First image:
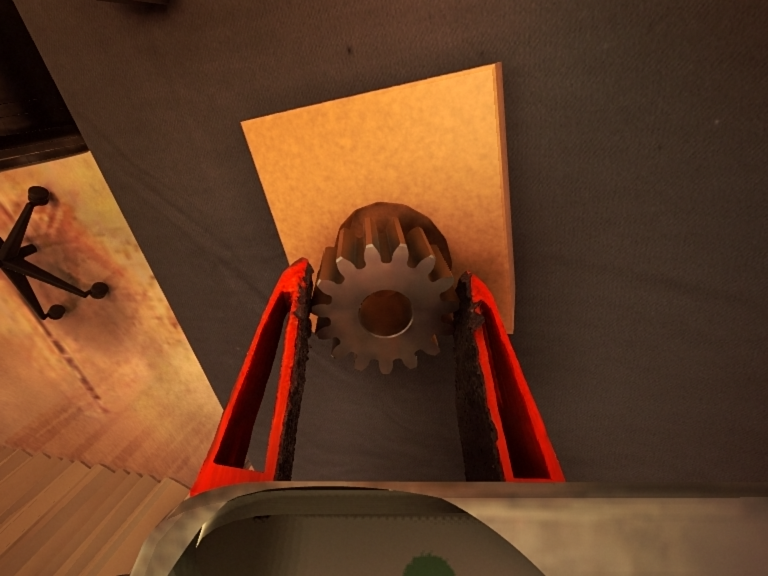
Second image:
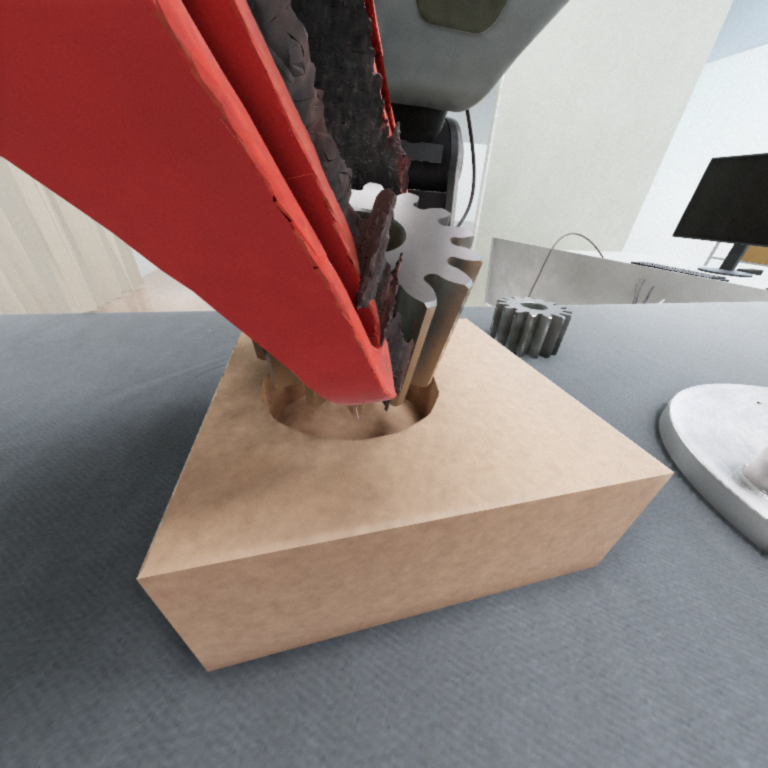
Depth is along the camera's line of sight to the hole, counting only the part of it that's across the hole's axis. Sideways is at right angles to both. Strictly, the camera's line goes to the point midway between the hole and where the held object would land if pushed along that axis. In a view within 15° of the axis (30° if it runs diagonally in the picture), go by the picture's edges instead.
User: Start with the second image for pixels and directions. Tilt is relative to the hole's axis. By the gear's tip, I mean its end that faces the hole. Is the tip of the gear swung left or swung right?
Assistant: It's swung left.
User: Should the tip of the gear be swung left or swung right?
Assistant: It should be swung right.
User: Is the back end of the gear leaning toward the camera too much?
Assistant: Yes
